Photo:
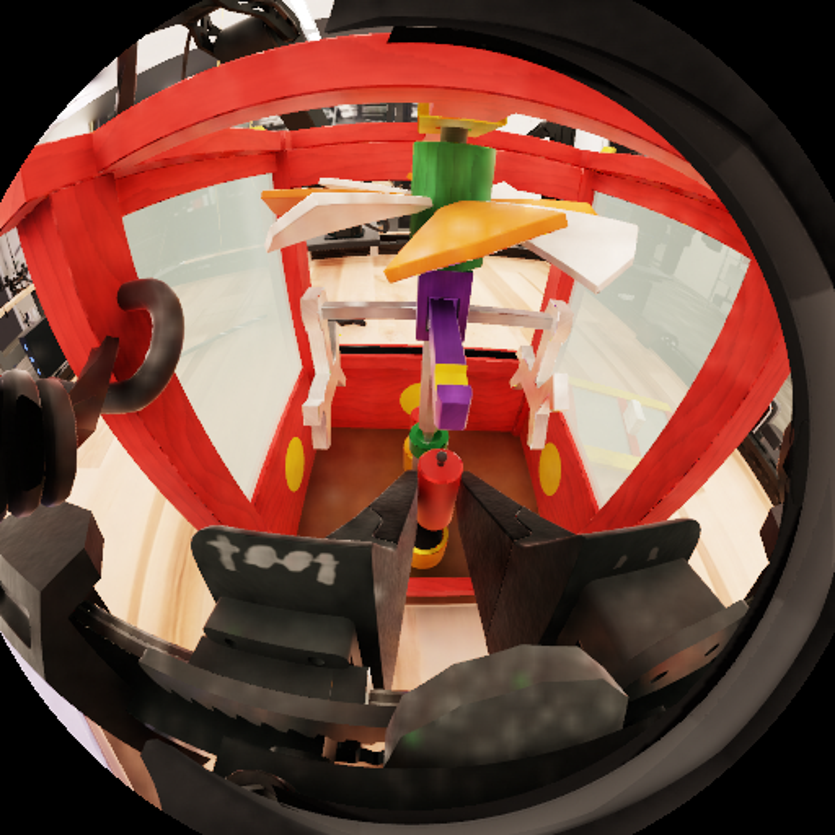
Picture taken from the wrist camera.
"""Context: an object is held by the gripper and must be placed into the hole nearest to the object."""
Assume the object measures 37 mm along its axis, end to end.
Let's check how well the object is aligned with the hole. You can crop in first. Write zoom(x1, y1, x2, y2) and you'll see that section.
zoom(360, 400, 530, 570)
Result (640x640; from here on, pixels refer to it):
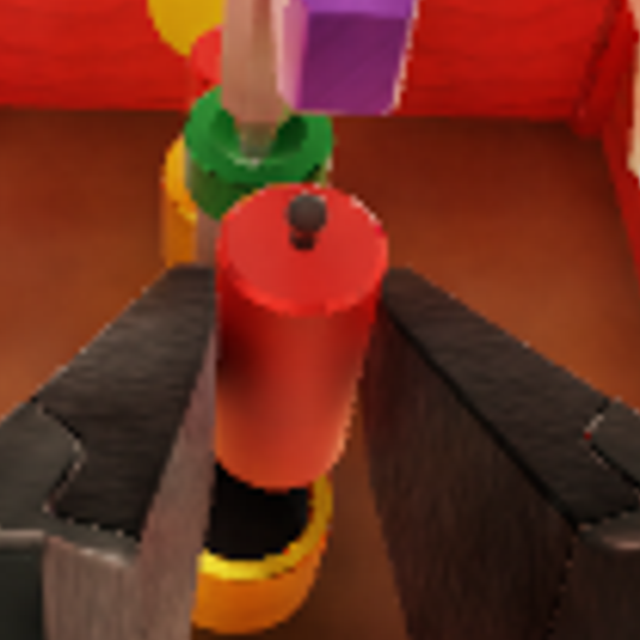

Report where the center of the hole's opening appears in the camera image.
(243, 499)

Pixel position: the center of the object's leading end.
(276, 432)

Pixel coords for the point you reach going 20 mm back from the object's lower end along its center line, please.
(291, 323)

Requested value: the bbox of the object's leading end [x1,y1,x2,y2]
[207, 376, 343, 492]

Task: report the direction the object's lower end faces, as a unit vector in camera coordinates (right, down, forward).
[-0.03, 0.73, 0.68]

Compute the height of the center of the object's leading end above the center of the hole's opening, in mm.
12.9

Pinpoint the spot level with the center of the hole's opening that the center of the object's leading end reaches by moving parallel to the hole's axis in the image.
(267, 485)

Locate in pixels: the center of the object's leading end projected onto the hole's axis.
(249, 447)

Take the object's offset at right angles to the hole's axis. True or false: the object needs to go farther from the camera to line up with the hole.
False

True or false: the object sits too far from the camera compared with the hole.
True
